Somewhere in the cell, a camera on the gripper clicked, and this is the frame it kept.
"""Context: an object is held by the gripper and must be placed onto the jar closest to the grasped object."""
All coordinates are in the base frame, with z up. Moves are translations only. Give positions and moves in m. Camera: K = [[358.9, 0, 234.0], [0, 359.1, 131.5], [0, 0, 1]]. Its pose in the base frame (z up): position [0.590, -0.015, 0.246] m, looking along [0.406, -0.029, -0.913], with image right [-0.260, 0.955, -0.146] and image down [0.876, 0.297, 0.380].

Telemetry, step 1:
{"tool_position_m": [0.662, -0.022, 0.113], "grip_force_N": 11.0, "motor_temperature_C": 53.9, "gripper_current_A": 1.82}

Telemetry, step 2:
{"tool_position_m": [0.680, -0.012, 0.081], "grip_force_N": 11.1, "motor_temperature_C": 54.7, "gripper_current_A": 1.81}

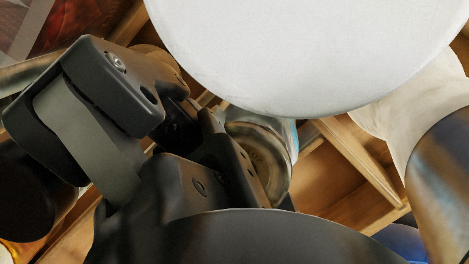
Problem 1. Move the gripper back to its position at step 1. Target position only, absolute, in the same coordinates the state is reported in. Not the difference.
[0.662, -0.022, 0.113]

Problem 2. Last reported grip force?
11.1 N

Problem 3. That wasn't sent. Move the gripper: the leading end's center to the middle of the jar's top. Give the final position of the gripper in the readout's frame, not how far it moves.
[0.680, -0.010, 0.072]
